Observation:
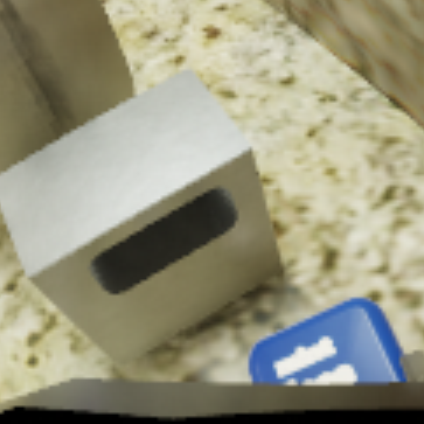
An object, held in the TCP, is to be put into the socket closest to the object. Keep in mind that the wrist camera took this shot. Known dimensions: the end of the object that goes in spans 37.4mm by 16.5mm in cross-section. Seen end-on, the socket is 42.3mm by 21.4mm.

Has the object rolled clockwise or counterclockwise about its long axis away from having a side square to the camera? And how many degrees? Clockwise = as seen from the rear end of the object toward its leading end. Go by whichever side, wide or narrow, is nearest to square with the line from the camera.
10.1° counterclockwise

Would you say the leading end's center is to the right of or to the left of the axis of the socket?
Right

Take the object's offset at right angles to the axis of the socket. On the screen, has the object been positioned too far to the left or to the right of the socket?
It has been positioned too far to the right.

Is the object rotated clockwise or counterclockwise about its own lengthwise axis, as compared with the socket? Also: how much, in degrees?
12.9° counterclockwise

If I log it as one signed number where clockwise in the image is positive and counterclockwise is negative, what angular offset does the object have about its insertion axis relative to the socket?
-12.9°

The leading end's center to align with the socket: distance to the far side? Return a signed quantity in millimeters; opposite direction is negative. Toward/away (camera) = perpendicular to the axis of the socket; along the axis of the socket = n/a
-10.0

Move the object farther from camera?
No

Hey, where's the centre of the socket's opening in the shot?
[166, 242]

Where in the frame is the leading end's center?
[311, 324]

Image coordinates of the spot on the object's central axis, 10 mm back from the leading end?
[324, 359]

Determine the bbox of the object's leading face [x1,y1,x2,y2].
[251, 291, 370, 354]

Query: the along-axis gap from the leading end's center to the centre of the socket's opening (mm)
38.1

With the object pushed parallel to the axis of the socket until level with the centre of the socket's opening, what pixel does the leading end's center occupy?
[238, 219]

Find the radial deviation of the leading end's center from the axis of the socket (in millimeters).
22.3
